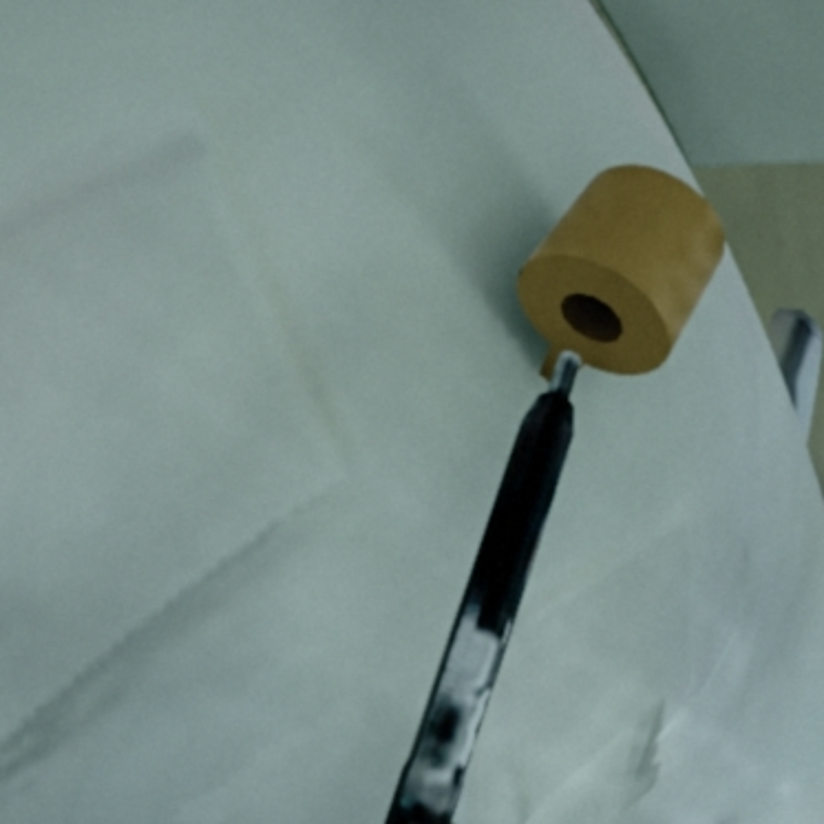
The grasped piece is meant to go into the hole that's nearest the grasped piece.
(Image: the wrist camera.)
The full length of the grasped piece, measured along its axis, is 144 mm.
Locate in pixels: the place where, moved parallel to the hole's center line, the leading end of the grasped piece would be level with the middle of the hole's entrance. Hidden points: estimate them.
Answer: (591, 324)
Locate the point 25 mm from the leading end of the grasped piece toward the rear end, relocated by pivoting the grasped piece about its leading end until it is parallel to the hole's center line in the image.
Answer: (510, 451)
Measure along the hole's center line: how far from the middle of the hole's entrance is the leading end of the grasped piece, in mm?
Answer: 10.4 mm
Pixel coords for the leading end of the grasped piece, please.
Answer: (570, 357)
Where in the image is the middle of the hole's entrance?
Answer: (591, 318)
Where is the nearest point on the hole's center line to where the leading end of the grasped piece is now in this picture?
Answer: (569, 352)
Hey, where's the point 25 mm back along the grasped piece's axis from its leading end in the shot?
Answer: (536, 462)
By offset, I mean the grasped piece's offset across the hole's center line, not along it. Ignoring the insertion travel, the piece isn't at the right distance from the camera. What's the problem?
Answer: It's too far from the camera.
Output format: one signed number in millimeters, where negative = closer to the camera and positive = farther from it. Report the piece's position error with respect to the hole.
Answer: 1.6
